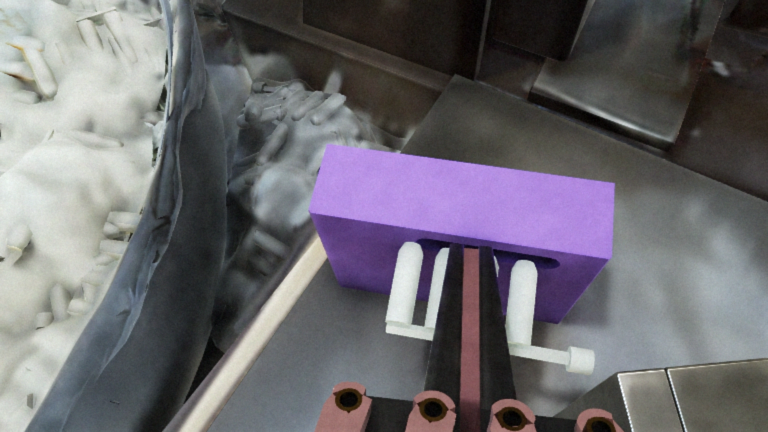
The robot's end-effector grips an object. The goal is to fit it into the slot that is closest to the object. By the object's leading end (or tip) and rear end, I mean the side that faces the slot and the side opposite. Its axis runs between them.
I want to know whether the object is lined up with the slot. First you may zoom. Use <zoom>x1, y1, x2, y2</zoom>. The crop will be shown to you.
<zoom>330, 72, 690, 432</zoom>
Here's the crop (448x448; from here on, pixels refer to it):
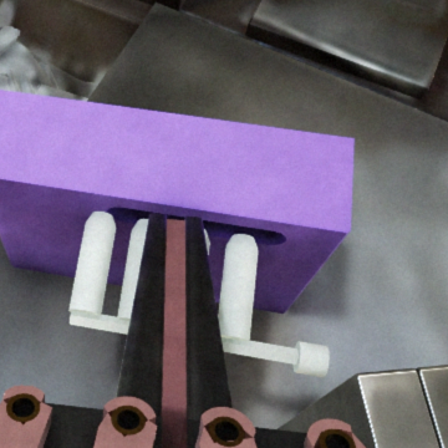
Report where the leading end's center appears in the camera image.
(172, 226)
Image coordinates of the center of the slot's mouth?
(194, 226)
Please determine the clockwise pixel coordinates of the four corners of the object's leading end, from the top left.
(89, 208), (259, 235), (254, 243), (90, 217)
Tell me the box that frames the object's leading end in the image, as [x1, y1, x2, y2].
[89, 208, 259, 243]
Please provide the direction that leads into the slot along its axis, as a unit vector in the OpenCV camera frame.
[0.20, -0.89, 0.41]
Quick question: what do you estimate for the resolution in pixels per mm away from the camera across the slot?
1.4
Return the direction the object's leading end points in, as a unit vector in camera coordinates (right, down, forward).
[0.19, -0.91, 0.36]
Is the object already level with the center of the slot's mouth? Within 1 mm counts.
yes
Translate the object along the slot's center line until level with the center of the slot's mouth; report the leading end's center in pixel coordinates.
(172, 224)
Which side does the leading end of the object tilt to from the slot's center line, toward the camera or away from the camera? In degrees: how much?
toward, 3°
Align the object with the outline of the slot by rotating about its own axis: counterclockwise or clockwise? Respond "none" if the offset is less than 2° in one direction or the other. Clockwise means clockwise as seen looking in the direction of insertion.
none
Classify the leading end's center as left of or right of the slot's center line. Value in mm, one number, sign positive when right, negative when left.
-6.1
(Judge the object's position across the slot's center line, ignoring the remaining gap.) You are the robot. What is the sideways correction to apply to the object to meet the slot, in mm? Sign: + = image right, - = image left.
+6.1 mm
